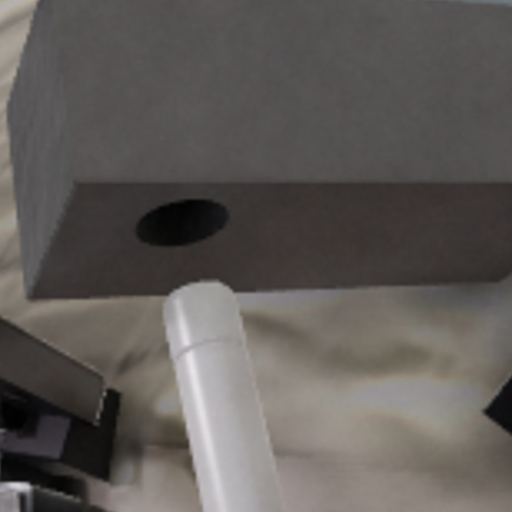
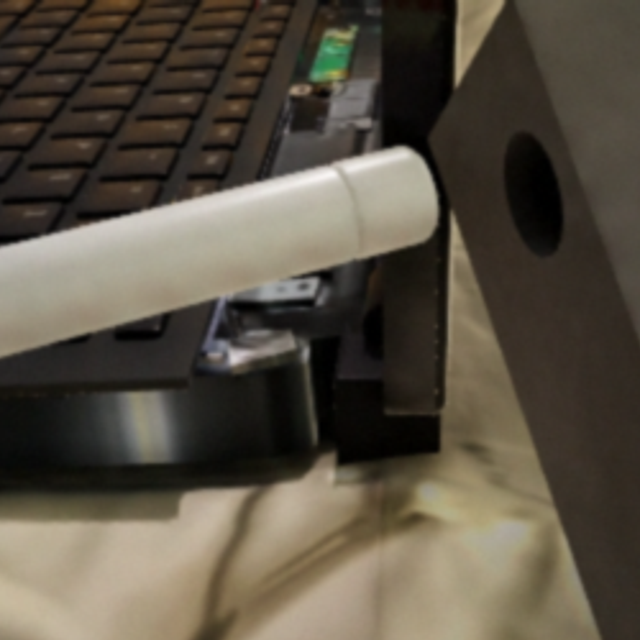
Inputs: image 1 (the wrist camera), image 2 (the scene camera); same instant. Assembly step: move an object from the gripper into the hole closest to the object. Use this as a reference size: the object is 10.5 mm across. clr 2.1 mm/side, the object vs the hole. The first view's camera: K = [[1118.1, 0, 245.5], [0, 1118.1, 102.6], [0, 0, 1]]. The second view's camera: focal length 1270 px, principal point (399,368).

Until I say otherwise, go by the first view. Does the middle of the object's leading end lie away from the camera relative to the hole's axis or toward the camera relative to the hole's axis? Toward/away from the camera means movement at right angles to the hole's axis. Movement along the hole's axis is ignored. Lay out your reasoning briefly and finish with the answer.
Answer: The first view: leading end at (196,293), hole at (182,223)
The second view: leading end at (424,190), hole at (532,195)
Let g be the gap along the axis, d the offset away from the first view's camera, and s the offset to the right in the first view
s ≈ 0.1 mm
In the first view it looks 10.1 mm out along the axis: 0.89 g + 0.46 d = 10.1
In the second view it looks -3.1 mm across the axis (down is positive): 0.64 d + 0.77 s = -3.1
Solving: g = 13.9 mm, d = -5.0 mm
Answer: toward

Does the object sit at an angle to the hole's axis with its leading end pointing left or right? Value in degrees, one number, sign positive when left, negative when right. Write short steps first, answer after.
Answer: Leading end at (196,293)
20 mm back along its center line: (226,429)
If it were straight, that would be at (223,428)
The difference has a component of 3.2 px right
At about 7.48 px/mm, that's 3.2 / 7.48 = 0.4 mm
Its back end leans asin(0.4 / 20) = 1° that way, so its leading end points left
Answer: 1
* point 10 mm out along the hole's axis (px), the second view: (452,214)
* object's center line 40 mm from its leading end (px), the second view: (55,287)
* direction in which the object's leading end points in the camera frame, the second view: [0.92, -0.28, 0.28]
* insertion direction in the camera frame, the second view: [0.93, -0.25, 0.28]
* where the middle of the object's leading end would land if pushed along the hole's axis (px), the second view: (540,164)
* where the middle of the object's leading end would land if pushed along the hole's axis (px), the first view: (179,208)

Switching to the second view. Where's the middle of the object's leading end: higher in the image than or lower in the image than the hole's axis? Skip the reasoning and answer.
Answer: higher

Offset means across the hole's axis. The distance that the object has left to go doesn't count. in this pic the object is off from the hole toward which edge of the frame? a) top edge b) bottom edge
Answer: a
